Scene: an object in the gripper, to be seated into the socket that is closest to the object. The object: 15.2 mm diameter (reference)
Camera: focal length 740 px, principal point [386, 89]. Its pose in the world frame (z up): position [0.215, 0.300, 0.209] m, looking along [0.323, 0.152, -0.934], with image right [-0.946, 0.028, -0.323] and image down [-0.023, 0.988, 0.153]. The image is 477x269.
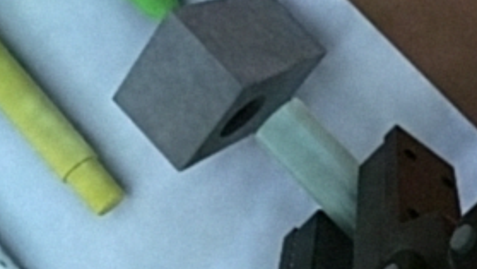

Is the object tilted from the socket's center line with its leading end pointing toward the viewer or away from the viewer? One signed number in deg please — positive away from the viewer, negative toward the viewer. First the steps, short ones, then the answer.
If it were straight, the object would be seen about 79° from end-on
It's seen about 81° from end-on
Its tail end leans 81 - 79 = 2° away from the viewer, so its leading end points toward the viewer
=> -2
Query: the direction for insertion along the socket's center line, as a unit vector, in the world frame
[0.71, -0.70, 0.00]
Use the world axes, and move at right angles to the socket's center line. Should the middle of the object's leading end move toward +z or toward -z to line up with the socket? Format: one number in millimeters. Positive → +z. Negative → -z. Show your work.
Move to the right ≈ -6.0 mm, along [-0.62, -0.63, -0.47]
Move away from the viewer ≈ 9.7 mm, along [0.33, 0.34, -0.88]
z: -6.0 × -0.47 + 9.7 × -0.88 = -5.7 mm
=> -5.7
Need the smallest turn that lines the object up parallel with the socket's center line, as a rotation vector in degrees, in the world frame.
[1, 1, 1]
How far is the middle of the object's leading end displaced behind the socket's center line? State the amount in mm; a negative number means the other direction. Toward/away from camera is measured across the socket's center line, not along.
-9.7
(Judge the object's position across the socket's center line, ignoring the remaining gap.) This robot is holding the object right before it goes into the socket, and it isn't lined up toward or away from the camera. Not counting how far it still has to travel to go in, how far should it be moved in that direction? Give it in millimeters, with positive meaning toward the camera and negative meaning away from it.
-9.7 mm
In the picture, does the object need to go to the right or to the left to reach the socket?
It needs to go to the left.
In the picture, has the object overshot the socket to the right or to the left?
It has overshot to the right.
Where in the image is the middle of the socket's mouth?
[243, 116]
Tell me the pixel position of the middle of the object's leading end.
[276, 117]
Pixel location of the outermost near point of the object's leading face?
[273, 113]
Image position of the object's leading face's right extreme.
[297, 97]
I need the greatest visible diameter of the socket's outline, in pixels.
62 px
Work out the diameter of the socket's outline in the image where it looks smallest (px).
14 px
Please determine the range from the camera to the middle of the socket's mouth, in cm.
20.7 cm
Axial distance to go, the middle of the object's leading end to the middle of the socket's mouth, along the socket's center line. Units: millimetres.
8.5 mm
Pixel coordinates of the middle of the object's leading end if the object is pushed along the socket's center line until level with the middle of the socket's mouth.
[254, 94]
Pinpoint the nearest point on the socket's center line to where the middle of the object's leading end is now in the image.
[264, 138]
